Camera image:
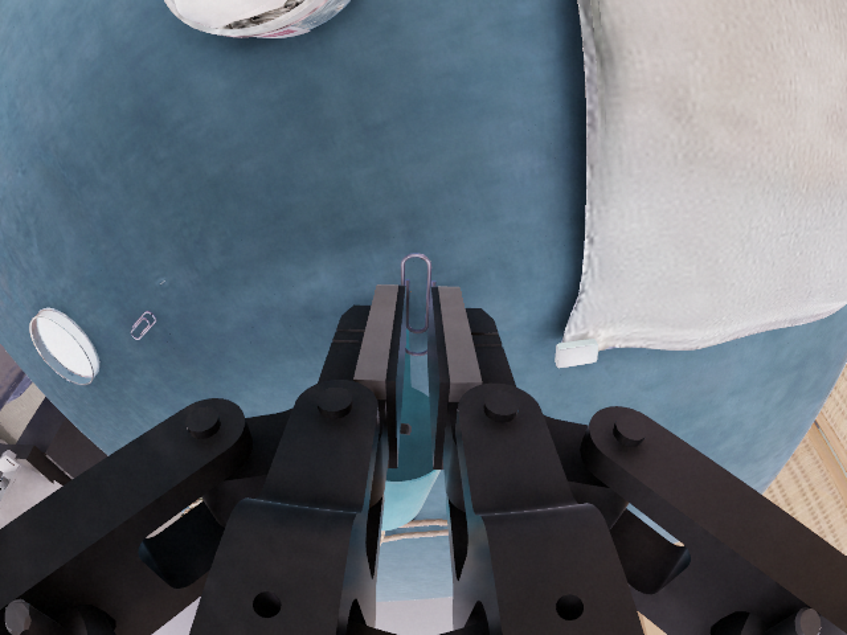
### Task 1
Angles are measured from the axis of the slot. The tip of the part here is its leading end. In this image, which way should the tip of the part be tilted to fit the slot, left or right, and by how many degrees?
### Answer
Left, 12 degrees
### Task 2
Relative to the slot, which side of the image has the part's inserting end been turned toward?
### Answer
Right
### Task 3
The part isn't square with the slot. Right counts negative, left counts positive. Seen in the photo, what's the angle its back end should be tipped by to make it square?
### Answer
-12°
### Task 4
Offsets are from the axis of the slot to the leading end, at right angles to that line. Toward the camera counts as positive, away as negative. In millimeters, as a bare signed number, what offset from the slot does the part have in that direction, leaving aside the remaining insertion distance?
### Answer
-5.8
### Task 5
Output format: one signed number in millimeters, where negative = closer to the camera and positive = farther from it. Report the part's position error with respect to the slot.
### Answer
5.8
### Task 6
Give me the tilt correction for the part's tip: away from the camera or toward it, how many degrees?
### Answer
Away from the camera, 5°
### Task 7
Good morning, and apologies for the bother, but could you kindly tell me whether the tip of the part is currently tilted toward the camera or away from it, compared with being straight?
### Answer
Toward
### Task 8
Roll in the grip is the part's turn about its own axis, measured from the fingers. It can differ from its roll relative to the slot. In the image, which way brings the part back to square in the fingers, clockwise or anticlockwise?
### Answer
anticlockwise
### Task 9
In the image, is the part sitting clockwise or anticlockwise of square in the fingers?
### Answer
clockwise
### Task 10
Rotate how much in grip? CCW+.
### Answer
+6°
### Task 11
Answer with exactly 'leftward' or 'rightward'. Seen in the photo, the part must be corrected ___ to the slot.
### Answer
leftward
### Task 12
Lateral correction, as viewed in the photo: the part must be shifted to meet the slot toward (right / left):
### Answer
Left
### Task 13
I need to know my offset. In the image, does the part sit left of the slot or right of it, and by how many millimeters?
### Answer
Right of it, 1.6 mm
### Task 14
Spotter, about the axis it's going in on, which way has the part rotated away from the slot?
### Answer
Clockwise
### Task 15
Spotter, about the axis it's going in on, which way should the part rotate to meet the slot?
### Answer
Counterclockwise
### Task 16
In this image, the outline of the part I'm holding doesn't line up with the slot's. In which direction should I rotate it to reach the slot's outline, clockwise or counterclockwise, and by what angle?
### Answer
Counterclockwise, 6°.
